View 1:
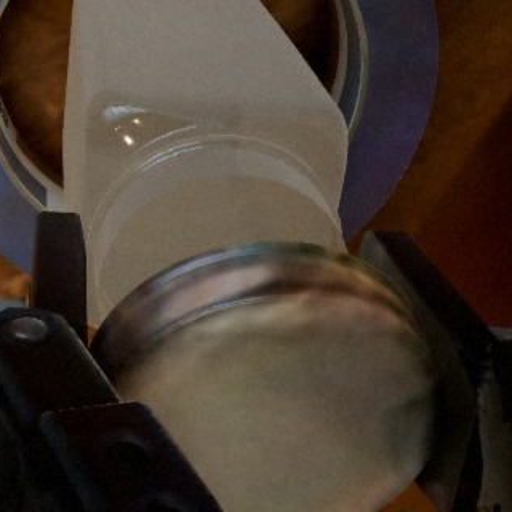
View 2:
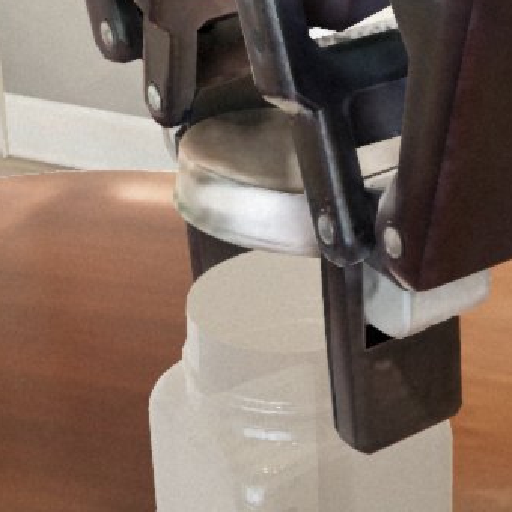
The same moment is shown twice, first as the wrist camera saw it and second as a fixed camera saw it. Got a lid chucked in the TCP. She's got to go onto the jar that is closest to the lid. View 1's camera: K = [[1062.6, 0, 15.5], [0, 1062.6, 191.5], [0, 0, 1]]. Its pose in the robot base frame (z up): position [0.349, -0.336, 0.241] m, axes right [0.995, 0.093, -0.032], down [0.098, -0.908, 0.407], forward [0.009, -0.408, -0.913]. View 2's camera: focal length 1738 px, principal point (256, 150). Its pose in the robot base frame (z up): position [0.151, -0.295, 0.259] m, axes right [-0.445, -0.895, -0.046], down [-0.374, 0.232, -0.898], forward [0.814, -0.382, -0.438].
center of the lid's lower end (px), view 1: (250, 377)
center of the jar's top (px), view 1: (223, 291)
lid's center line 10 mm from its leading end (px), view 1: (265, 432)
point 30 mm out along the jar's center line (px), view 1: (261, 416)
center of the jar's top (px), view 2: (292, 295)
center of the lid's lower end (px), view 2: (306, 206)
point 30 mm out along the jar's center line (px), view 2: (285, 137)
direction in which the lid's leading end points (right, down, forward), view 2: [-0.06, 0.94, 0.34]
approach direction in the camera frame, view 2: [0.05, 0.90, 0.44]
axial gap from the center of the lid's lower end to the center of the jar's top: 15 mm
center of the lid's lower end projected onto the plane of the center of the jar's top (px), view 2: (309, 283)
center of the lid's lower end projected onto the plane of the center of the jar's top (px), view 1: (233, 319)
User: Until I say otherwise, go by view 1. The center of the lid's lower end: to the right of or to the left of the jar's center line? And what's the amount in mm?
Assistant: 0 mm
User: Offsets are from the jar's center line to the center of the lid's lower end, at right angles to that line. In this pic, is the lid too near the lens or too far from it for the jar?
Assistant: Too far
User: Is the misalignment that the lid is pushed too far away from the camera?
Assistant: Yes
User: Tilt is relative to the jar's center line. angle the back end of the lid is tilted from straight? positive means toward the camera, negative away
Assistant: -8.6°
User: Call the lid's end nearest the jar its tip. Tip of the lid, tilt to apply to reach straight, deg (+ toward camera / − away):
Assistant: -8.6°
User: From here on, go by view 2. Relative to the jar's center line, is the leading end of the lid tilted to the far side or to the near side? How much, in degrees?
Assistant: near side, 6.2°
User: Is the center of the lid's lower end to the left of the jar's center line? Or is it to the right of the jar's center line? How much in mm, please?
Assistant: right, 3 mm
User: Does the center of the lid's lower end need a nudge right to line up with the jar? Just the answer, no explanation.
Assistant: no
